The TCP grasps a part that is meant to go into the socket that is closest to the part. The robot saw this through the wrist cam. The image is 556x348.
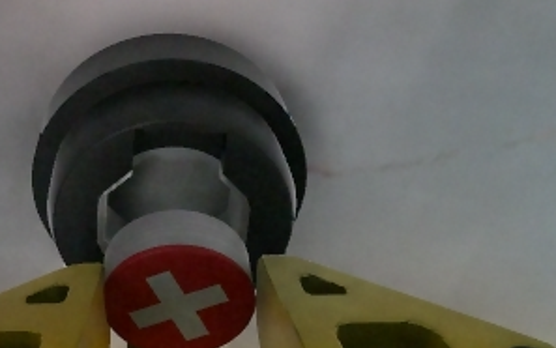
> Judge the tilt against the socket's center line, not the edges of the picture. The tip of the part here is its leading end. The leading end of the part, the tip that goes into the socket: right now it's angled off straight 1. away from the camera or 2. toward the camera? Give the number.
2
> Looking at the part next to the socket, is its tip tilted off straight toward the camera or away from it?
Its tip is tilted off toward the camera.
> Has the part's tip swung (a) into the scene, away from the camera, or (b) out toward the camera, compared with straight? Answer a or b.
b
